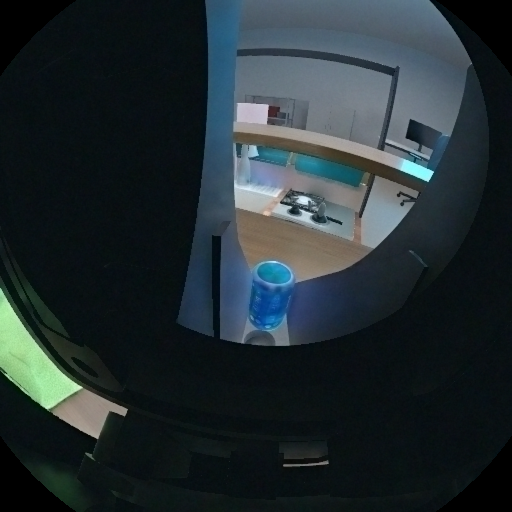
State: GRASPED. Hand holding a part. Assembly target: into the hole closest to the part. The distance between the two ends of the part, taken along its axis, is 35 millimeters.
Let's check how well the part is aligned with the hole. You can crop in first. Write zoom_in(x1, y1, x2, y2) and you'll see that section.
zoom_in(200, 260, 350, 410)
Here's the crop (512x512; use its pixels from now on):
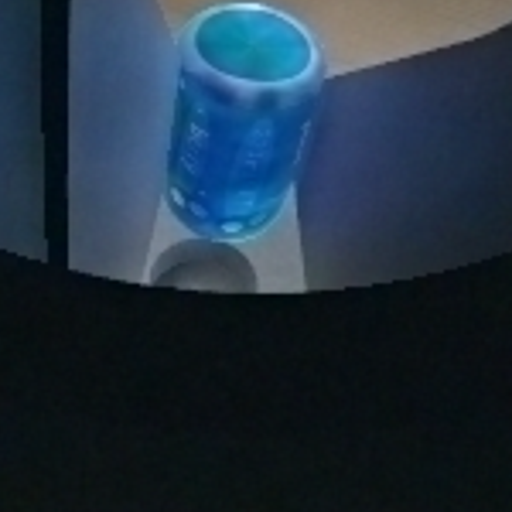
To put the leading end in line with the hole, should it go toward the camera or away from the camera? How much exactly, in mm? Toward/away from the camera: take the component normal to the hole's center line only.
toward, 0.4 mm
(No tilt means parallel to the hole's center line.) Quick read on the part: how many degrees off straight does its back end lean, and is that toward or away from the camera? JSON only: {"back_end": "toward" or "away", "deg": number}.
{"back_end": "away", "deg": 4}
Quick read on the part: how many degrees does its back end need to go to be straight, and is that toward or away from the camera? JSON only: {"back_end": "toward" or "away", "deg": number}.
{"back_end": "toward", "deg": 4}
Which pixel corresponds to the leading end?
(222, 195)
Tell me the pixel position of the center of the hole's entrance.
(204, 285)
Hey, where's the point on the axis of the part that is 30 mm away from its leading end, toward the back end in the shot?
(250, 69)
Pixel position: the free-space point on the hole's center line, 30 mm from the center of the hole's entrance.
(218, 211)
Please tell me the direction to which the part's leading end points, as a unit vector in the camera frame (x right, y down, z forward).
[-0.11, 0.80, 0.59]
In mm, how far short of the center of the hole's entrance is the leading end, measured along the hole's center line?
34.4 mm
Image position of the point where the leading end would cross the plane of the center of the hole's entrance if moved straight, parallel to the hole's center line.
(205, 284)
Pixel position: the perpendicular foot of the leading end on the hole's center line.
(220, 197)
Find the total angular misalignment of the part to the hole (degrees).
4°
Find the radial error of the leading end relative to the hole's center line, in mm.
0.4 mm
